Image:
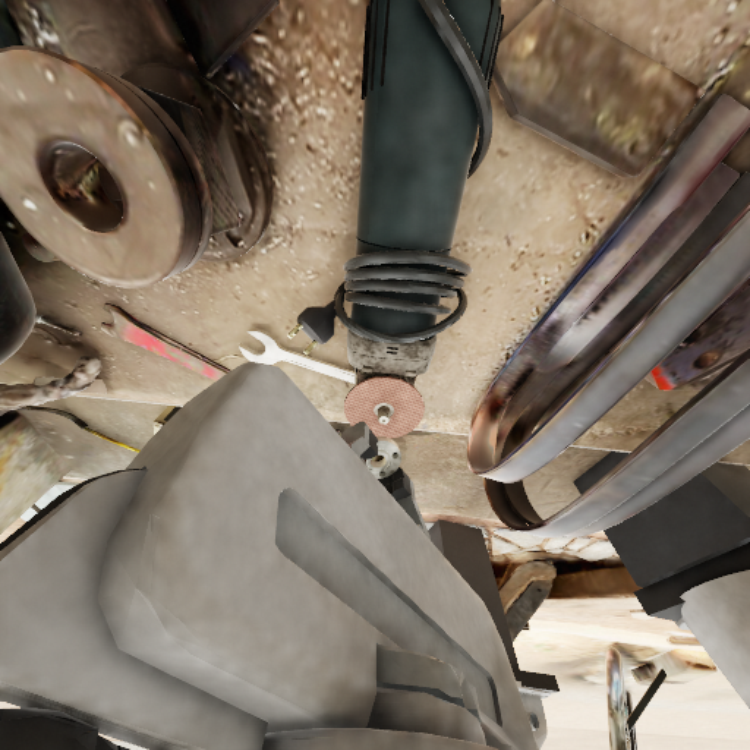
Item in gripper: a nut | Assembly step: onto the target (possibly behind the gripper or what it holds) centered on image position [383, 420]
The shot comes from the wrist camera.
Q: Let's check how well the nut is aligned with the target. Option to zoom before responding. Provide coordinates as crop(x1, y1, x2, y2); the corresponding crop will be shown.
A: crop(300, 340, 450, 490)
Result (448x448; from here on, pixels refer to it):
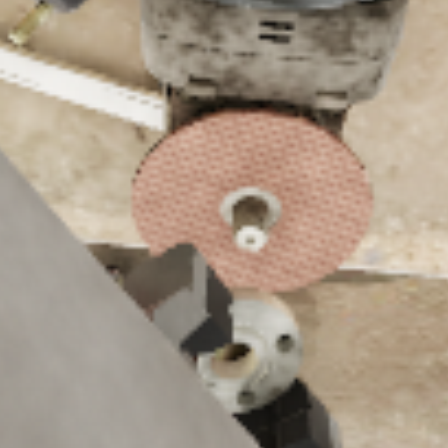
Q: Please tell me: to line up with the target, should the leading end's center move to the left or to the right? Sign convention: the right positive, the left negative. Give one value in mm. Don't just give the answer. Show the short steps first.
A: Leading end at (230, 343), target at (250, 239)
Gap along the axis ≈ 35.5 mm
Pushed straight on, it lands at (234, 231)
Its miss has a component of 16.3 px to the left
Scale that way ≈ 3.97 px/mm
Offset = 16.3 / 3.97 = 4.1 mm
Answer: 4.1
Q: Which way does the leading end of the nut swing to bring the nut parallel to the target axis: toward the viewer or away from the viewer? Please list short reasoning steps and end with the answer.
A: If it were straight, the nut would be seen about 50° from end-on
It's seen about 38° from end-on
Its back end leans 50 - 38 = 12° toward the viewer, so its leading end points away from the viewer
Answer: Toward
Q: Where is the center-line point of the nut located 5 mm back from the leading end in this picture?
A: (233, 357)
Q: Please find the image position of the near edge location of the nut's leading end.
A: (229, 285)
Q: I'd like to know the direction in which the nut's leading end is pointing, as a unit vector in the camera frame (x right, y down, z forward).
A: [-0.12, -0.36, 0.92]
